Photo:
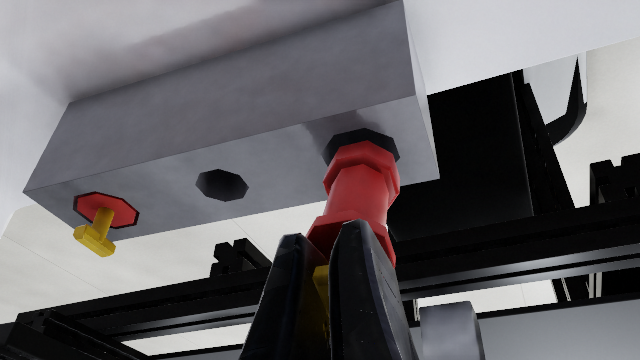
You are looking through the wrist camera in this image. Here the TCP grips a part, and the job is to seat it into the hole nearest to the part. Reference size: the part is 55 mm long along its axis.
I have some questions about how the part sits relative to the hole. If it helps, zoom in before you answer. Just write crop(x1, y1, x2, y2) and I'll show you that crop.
crop(230, 80, 470, 320)
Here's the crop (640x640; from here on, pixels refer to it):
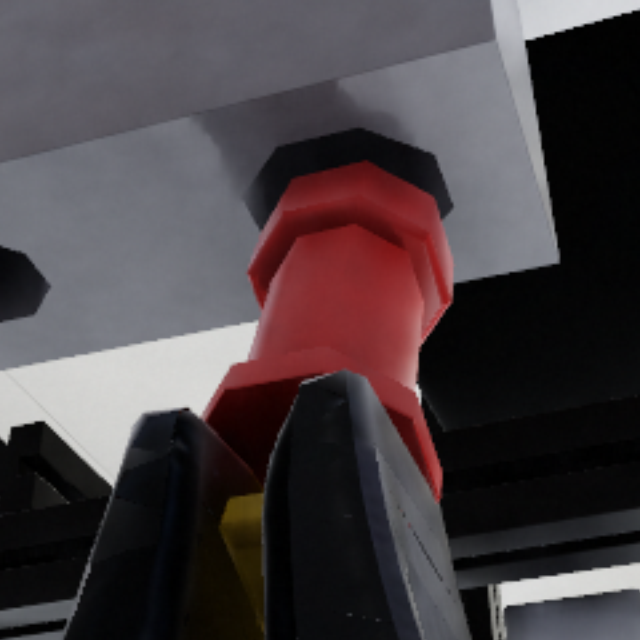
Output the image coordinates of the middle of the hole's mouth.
(347, 202)
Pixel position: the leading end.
(356, 245)
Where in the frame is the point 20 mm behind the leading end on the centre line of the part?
(336, 345)
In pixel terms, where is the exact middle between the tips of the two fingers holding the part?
(286, 466)
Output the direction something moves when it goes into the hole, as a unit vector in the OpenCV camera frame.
[0.03, -0.78, 0.62]
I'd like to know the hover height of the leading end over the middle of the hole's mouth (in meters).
0.0065 m
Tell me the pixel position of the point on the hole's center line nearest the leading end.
(349, 248)
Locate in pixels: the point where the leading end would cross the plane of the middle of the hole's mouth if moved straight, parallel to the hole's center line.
(354, 199)
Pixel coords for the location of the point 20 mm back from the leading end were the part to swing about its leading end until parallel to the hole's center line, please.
(361, 406)
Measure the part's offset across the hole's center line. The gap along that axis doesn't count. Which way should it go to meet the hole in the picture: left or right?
Left
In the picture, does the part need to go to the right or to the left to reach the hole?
It needs to go to the left.
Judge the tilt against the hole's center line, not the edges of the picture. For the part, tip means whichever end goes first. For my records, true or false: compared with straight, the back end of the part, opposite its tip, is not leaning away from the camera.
True
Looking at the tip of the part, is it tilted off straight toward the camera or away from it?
Away
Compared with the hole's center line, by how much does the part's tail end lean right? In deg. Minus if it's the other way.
-6
